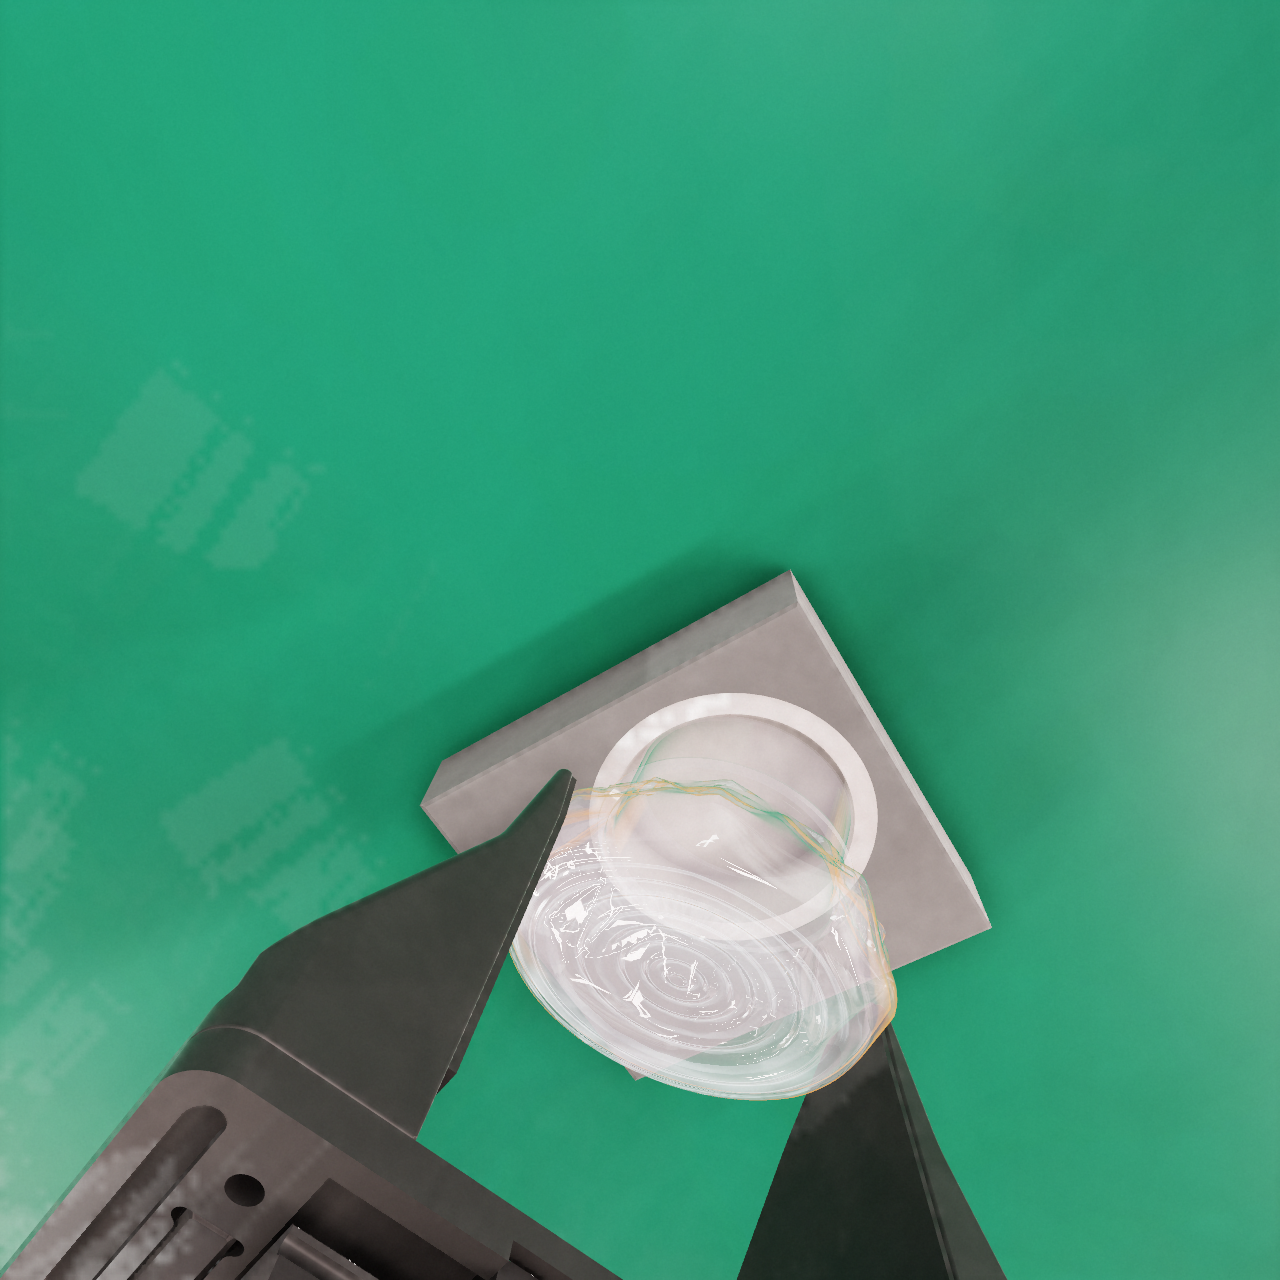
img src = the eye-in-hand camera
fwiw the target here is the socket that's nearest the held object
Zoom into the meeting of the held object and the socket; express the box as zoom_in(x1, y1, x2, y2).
zoom_in(440, 420, 1130, 1110)
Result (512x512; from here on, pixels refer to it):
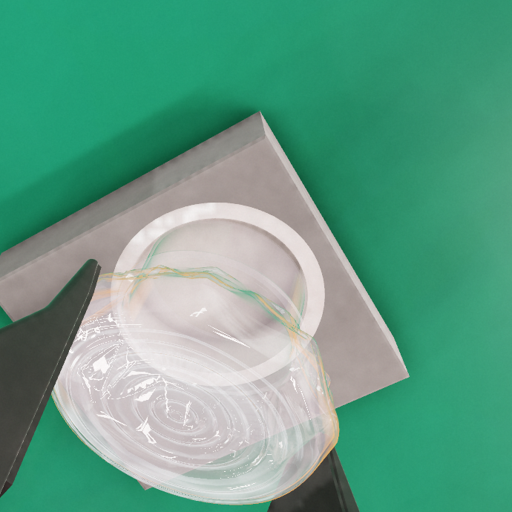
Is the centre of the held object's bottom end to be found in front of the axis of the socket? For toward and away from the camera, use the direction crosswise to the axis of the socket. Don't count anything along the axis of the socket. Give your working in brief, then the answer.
Leading end at (224, 283), socket at (216, 299)
Gap along the axis ≈ 9.5 mm
Pushed straight in, it lands at (222, 265)
Its miss has a component of 33.7 px toward the viewer
Scale that way ≈ 3.22 px/mm
Offset = 33.7 / 3.22 = 10.5 mm
So: yes
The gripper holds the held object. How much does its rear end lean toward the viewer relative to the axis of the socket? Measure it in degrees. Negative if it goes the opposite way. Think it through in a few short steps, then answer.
Leading end at (224, 283)
30 mm back along its center line: (191, 374)
If it were straight, that would be at (228, 355)
The difference has a component of 23.2 px away from the viewer
At about 3.74 px/mm, that's 23.2 / 3.74 = 6.2 mm
Its rear end leans asin(6.2 / 30) = 12° that way, so its leading end points toward the viewer
So: -12
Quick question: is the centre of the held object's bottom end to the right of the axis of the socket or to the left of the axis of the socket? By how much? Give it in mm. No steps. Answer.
2.2 mm right
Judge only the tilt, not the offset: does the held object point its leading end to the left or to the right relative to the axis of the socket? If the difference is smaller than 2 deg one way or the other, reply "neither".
right
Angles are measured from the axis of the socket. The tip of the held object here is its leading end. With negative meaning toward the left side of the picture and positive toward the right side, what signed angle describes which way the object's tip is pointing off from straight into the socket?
+16°
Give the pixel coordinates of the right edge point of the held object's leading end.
(306, 297)
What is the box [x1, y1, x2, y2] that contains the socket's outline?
[127, 218, 307, 373]
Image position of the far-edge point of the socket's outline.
(220, 373)
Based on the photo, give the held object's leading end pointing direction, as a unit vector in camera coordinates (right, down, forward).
[0.32, -0.56, 0.77]
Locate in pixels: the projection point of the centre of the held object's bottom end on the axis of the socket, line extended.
(217, 318)
